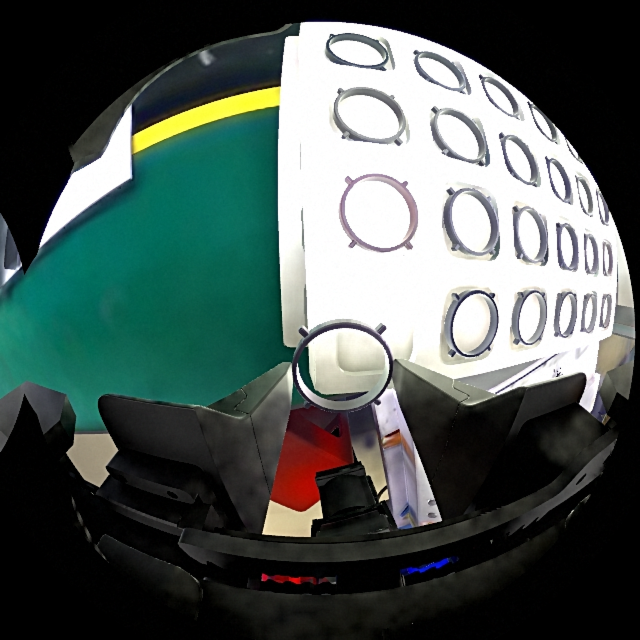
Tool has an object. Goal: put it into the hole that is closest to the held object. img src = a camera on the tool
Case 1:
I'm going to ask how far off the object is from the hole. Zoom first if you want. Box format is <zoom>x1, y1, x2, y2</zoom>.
<zoom>120, 200, 460, 540</zoom>
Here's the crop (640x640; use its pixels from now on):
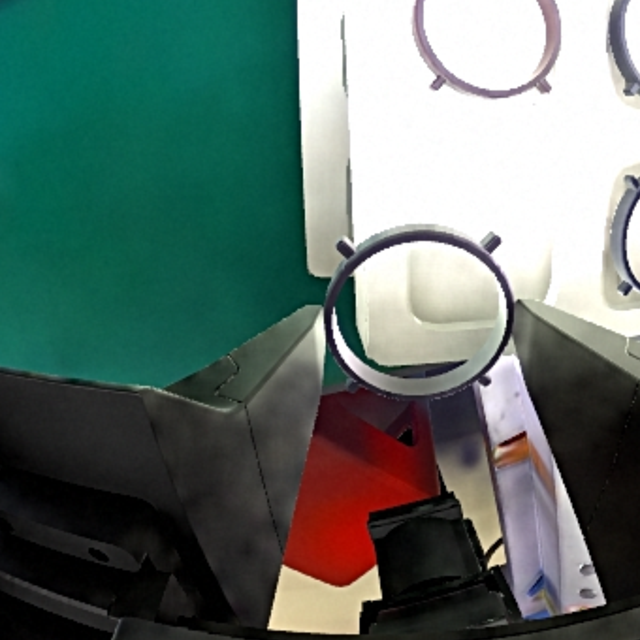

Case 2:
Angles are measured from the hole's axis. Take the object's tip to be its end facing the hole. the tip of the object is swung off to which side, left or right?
right

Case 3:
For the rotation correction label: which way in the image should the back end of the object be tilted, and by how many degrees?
Right, 6°

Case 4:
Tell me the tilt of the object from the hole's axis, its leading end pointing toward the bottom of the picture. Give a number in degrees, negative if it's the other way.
-7

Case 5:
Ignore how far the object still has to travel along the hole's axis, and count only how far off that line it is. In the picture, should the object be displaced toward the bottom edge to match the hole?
No

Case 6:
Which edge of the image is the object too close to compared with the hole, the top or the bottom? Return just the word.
bottom
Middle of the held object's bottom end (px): [418, 310]
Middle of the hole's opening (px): [488, 246]
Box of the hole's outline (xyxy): [404, 158, 566, 334]
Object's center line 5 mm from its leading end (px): [420, 320]
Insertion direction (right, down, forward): [-0.11, -0.17, 0.98]
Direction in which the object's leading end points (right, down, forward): [0.00, -0.28, 0.96]
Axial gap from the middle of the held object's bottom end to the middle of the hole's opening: 0.0220 m
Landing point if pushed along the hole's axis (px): [404, 285]
